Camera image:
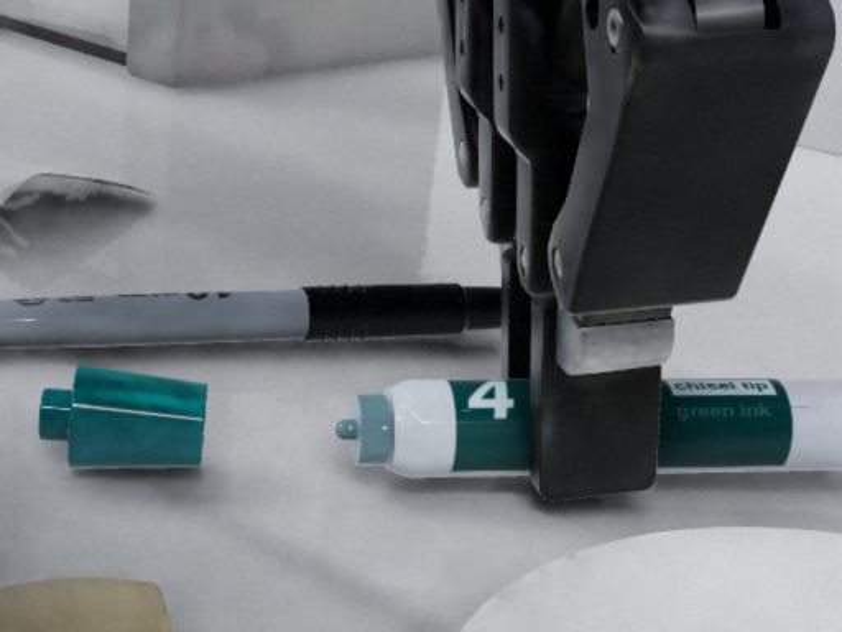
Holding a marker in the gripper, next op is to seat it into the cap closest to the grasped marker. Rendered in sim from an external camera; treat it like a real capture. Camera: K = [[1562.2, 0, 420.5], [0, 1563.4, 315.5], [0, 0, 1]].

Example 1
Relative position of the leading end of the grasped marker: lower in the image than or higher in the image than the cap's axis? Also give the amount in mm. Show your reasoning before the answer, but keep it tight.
Leading end at (334, 429), cap at (204, 425)
Gap along the axis ≈ 23.0 mm
Pushed straight in, it lands at (204, 420)
Its miss has a component of 4.5 px up in the image
Scale that way ≈ 5.72 px/mm
Offset = 4.5 / 5.72 = 0.8 mm
Answer: higher, 0.8 mm
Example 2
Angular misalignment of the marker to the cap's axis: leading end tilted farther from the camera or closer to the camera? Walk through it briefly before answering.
If it were straight, the marker would be seen about 94° from end-on
It's seen about 99° from end-on
Its tail end leans 99 - 94 = 5° farther from the camera, so its leading end points closer to the camera
Answer: closer
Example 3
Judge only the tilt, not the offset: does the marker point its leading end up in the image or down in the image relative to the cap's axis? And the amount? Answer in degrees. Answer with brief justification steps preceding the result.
Leading end at (334, 429)
50 mm back along its center line: (604, 426)
If it were straight, that would be at (610, 449)
The difference has a component of 22.3 px up in the image
At about 5.51 px/mm, that's 22.3 / 5.51 = 4.0 mm
Its tail end leans asin(4.0 / 50) = 5° that way, so its leading end points down in the image
Answer: down, 5°
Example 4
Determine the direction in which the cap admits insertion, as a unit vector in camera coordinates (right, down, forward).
[-0.99, -0.08, -0.12]
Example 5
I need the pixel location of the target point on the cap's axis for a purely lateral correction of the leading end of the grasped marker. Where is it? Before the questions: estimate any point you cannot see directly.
(333, 434)
